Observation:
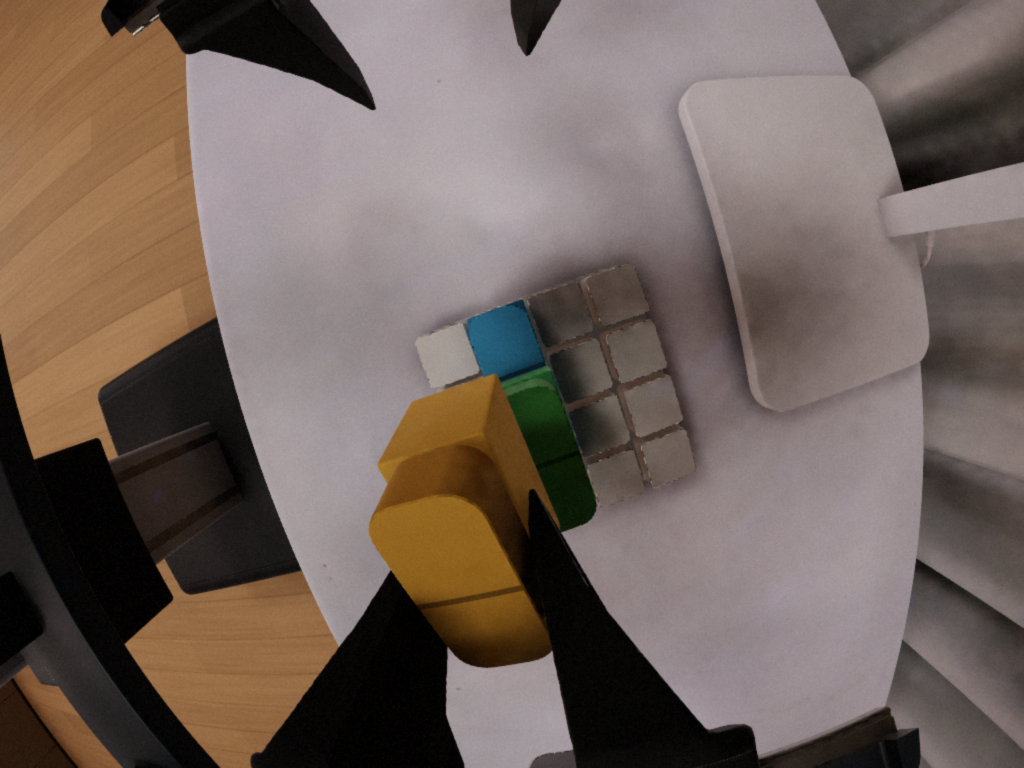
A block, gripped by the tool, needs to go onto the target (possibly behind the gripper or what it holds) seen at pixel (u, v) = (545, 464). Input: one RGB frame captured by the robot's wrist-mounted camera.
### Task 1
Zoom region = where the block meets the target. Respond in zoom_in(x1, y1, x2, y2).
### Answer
zoom_in(240, 200, 680, 640)
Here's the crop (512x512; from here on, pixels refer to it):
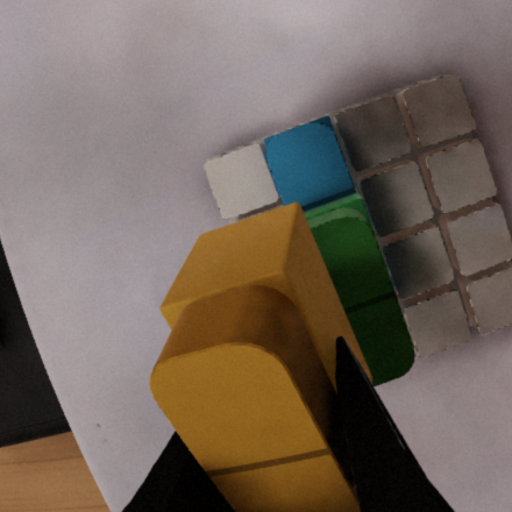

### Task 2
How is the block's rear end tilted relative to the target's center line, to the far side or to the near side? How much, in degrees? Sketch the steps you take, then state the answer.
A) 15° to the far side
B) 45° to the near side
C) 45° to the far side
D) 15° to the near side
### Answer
If it were straight, the block would be seen about 18° from end-on
It's seen about 33° from end-on
Its rear end leans 33 - 18 = 15° to the far side, so its leading end points to the near side
=> A

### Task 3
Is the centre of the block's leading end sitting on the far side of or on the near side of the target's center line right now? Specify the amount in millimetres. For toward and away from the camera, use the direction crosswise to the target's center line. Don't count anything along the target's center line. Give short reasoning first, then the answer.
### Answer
Leading end at (290, 312), target at (355, 307)
Gap along the axis ≈ 22.7 mm
Pushed straight on, it lands at (294, 290)
Its miss has a component of 18.9 px to the near side
Scale that way ≈ 2.94 px/mm
Offset = 18.9 / 2.94 = 6.4 mm
=> 6.4 mm to the near side

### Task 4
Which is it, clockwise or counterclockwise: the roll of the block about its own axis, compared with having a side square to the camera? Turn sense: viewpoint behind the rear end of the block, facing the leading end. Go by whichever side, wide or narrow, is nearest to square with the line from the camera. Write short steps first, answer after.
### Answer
Across its leading end, its midline runs from (243, 325) to (339, 297)
Square to the camera, that would run from (239, 303) to (341, 320)
So it's rolled about 30° counterclockwise
=> Counterclockwise

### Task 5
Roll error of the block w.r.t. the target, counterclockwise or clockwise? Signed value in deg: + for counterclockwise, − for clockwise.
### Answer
0

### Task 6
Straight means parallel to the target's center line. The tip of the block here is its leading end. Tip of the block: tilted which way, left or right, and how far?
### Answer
3° to the right

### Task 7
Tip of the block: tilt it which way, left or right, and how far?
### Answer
3° to the left

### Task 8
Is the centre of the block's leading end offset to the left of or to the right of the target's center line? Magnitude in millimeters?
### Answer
19.7 mm left

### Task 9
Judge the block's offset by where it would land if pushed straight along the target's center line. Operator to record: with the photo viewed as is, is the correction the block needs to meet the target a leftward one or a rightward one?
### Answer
Rightward

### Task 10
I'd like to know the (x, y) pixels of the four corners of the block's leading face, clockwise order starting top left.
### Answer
(198, 234), (298, 200), (372, 378), (283, 400)

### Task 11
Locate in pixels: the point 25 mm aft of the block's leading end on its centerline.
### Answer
(281, 366)

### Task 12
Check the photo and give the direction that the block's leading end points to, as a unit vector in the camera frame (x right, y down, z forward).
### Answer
[0.05, -0.38, 0.92]

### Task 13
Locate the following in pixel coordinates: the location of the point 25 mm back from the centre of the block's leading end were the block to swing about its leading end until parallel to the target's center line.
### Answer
(284, 344)
